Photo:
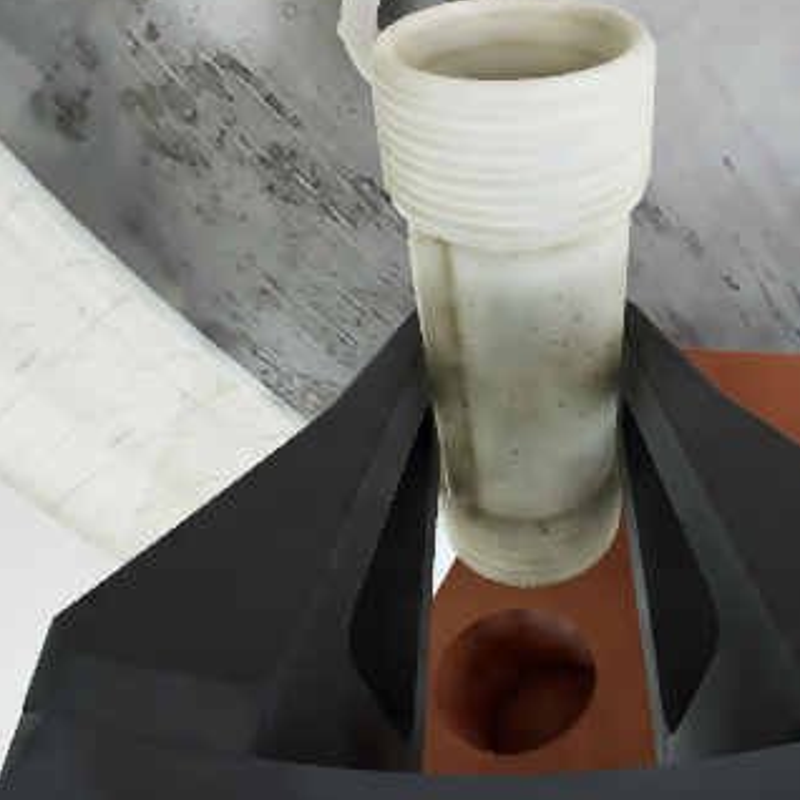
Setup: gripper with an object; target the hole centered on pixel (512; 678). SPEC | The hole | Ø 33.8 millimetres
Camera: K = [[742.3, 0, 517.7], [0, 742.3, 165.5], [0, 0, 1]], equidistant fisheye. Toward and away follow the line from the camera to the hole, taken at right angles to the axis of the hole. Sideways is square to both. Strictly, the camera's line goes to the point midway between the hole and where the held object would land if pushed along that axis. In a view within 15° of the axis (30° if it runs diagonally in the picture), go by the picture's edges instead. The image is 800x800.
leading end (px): [531, 516]
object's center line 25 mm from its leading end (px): [527, 427]
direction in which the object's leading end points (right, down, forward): [0.03, 0.87, 0.49]
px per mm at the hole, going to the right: 4.9
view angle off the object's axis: 34°
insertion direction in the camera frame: [0.30, 0.84, 0.45]
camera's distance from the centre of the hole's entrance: 15.9 cm
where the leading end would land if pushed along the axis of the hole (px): [577, 598]

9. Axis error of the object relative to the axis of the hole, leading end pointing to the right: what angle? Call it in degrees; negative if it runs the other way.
-13

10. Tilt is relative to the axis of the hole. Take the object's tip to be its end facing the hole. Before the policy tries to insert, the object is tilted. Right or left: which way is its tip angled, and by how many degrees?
Left, 13 degrees

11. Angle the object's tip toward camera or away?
toward

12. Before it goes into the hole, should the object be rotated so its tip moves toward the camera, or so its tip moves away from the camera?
It should be rotated so its tip moves toward the camera.

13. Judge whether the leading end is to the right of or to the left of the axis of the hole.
right

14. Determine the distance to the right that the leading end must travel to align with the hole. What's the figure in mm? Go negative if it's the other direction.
-21

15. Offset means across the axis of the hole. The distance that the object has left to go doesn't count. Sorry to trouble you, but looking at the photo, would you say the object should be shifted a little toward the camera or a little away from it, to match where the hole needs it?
toward

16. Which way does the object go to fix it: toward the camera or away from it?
Toward the camera, 8 mm.
